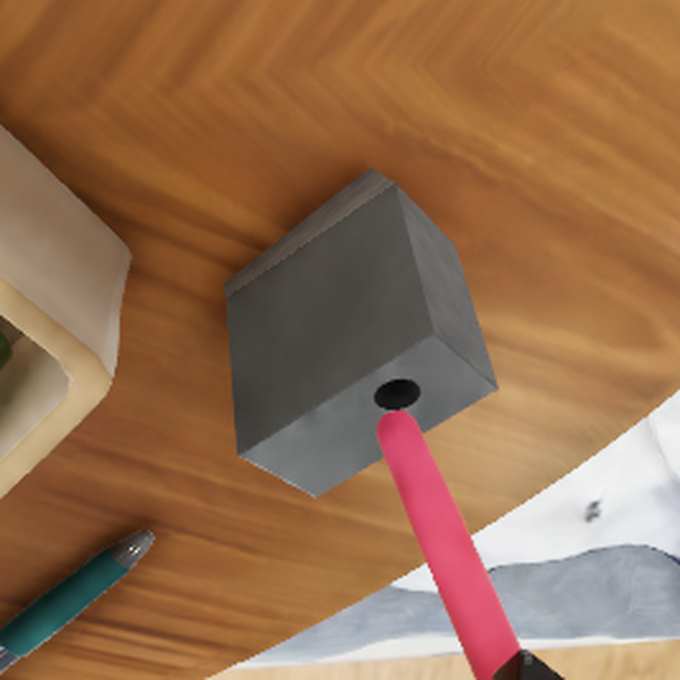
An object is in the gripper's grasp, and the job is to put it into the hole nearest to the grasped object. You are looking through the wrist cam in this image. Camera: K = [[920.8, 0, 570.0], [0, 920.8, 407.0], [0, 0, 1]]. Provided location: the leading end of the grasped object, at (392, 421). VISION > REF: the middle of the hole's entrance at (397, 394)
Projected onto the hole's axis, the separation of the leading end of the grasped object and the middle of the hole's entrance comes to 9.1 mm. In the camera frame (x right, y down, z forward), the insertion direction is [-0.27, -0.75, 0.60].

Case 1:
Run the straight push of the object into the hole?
Not yet. Tilt the object's back end 8 degrees to the left and 7 degrees further from the camera, pivoting on its leading end. Shift the object 2.1 mm to the right and 2.4 mm further from the camera. Then slide it straight in.
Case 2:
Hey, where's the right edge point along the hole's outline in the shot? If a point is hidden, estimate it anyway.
(420, 390)
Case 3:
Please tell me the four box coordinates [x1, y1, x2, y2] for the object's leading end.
[374, 407, 410, 435]
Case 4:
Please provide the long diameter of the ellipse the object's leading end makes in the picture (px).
38 px
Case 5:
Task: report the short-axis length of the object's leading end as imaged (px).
26 px
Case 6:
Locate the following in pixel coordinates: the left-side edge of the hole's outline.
(373, 399)
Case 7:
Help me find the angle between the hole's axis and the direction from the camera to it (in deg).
50 degrees
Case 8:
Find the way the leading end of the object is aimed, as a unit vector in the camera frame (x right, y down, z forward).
[-0.41, -0.64, 0.65]
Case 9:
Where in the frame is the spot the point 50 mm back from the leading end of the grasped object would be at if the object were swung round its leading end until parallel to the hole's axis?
(435, 628)
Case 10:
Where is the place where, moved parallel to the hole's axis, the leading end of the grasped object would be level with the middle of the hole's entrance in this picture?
(386, 390)
